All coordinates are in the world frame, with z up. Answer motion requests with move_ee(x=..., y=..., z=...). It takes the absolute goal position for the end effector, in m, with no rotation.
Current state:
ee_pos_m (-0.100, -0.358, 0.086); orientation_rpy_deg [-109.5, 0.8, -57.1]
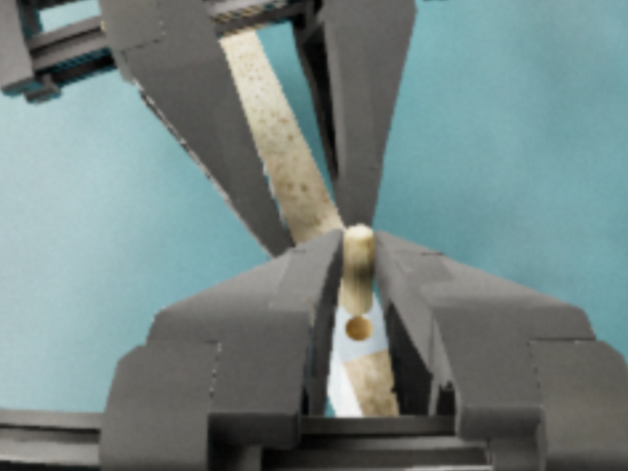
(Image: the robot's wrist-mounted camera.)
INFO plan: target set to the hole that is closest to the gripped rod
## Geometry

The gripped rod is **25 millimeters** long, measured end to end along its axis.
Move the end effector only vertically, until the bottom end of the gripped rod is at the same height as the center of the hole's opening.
move_ee(x=-0.100, y=-0.358, z=0.076)
